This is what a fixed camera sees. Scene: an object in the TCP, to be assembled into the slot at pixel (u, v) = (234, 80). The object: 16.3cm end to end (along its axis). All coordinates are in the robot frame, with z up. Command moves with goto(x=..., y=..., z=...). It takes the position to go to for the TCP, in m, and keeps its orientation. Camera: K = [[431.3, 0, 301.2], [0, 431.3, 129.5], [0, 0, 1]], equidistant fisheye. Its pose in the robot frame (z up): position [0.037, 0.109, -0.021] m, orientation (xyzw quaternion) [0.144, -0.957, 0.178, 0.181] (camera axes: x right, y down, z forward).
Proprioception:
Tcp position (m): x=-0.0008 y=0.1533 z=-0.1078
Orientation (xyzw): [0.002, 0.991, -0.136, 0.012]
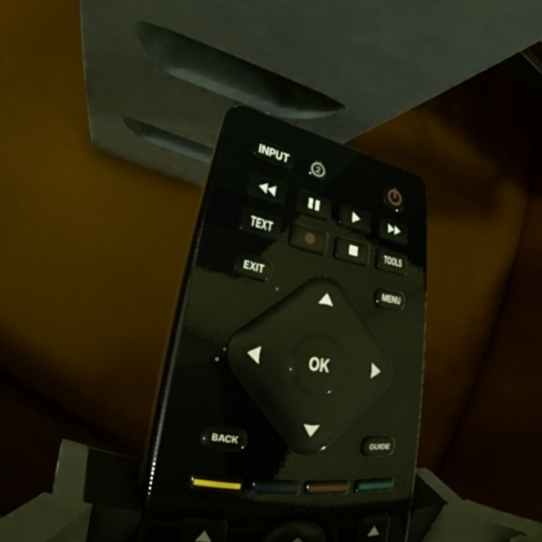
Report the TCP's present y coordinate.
0.1533 m
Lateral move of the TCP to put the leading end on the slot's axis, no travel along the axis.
goto(x=0.0249, y=0.1533, z=-0.1120)
